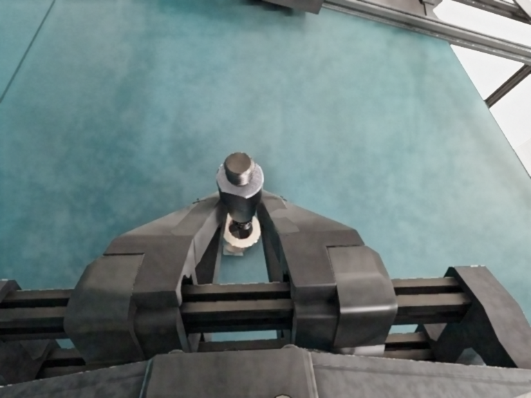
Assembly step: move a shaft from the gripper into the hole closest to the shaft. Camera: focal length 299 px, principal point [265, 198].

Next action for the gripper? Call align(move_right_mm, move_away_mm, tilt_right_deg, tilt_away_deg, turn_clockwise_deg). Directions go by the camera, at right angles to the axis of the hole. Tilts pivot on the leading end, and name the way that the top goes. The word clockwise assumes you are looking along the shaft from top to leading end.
align(0.4, 0.0, 9, 11, 0)
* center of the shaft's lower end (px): [242, 221]
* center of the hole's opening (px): [240, 227]
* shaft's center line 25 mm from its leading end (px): [241, 205]
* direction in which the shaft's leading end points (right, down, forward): [-0.05, 0.41, 0.91]
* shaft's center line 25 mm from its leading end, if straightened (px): [252, 200]
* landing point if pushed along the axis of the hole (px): [240, 227]
